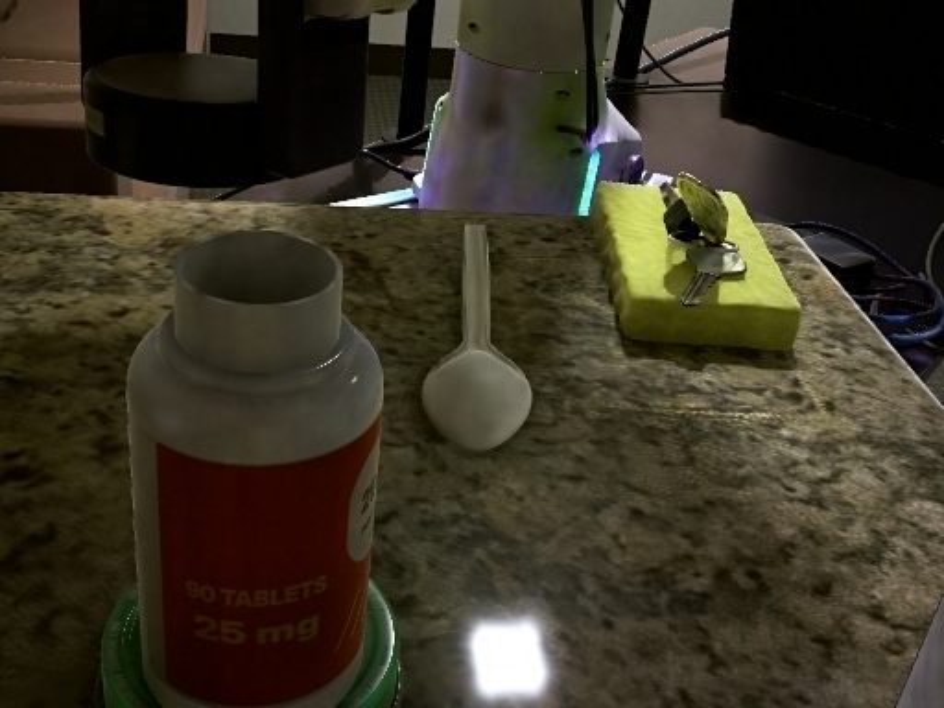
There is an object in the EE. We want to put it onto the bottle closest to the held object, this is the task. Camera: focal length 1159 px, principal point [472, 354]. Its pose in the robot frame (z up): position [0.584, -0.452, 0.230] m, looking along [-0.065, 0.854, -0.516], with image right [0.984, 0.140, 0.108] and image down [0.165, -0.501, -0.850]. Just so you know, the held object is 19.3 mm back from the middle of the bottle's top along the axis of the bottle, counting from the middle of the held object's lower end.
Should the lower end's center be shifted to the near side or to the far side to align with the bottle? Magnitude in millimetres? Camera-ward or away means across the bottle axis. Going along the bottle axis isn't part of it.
Near side, 7.1 mm
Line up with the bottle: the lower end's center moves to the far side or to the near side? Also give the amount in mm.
Near side, 7.1 mm
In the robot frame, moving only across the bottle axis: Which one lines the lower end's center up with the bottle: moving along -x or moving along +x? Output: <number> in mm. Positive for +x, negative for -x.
12.2
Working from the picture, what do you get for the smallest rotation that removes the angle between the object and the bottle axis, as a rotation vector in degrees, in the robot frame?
[5, 1, 0]
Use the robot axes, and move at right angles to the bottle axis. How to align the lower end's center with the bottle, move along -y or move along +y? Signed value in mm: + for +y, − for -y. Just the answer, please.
-3.4
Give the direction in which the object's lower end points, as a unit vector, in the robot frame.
[0.02, -0.09, -1.00]
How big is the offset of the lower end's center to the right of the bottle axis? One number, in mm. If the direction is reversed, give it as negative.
-10.5
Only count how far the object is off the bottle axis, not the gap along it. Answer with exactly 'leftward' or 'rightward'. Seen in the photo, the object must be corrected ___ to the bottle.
rightward
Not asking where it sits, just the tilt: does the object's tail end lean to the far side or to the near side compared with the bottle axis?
Far side
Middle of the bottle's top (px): [258, 266]
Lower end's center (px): [201, 154]
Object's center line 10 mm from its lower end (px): [201, 100]
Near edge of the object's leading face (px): [198, 189]
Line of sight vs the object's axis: 73°
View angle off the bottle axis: 62°
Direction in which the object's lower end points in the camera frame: [-0.10, 0.89, 0.44]
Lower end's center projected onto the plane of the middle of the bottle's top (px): [202, 248]
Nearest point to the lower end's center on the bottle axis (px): [260, 171]
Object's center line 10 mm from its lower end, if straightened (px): [200, 101]
